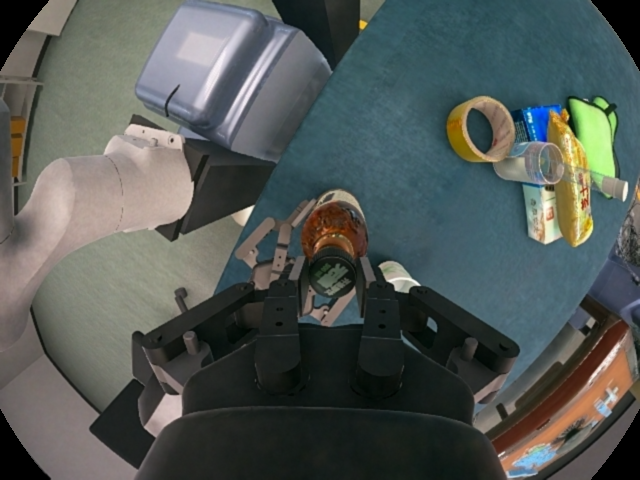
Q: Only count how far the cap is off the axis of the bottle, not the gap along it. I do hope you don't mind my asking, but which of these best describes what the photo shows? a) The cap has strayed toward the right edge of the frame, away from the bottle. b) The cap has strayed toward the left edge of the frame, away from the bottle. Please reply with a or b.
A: a
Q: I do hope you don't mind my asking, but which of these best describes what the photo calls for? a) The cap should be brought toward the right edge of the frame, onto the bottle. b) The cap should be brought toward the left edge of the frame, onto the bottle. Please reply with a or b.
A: b
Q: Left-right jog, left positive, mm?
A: 1.7 mm
